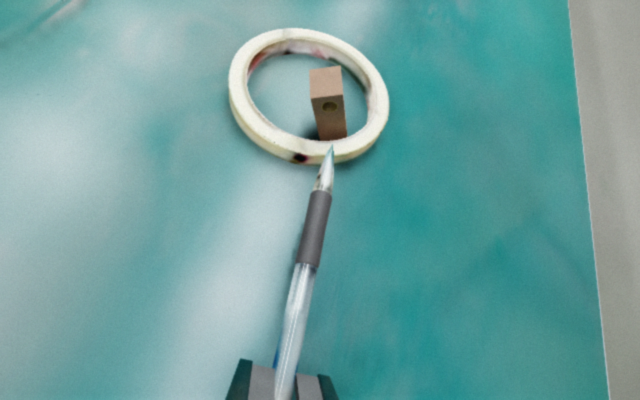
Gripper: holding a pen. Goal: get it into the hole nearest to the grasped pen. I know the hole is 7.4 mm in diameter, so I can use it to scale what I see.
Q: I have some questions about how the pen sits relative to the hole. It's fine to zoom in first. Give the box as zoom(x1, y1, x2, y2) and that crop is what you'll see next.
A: zoom(260, 70, 400, 210)
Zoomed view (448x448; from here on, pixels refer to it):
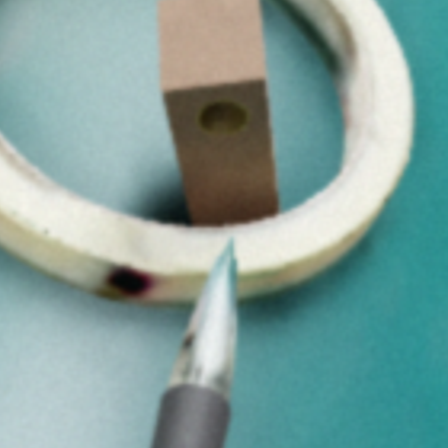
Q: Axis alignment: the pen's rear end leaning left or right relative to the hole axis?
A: left
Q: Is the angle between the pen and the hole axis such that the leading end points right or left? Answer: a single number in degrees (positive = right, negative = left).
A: +13
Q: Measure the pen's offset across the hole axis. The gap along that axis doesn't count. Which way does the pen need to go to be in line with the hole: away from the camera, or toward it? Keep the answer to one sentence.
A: It needs to go away from the camera.
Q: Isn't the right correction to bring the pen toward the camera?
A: No
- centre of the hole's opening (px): [222, 118]
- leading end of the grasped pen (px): [231, 237]
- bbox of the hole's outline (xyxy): [198, 101, 247, 134]
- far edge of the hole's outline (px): [223, 134]
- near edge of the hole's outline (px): [221, 101]
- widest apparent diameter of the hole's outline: 49 px
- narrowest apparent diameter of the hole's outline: 32 px
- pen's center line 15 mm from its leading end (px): [212, 327]
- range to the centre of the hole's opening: 17.1 cm
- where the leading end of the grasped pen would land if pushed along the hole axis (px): [222, 106]
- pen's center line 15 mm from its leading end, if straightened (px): [237, 329]
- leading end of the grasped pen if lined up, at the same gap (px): [231, 248]
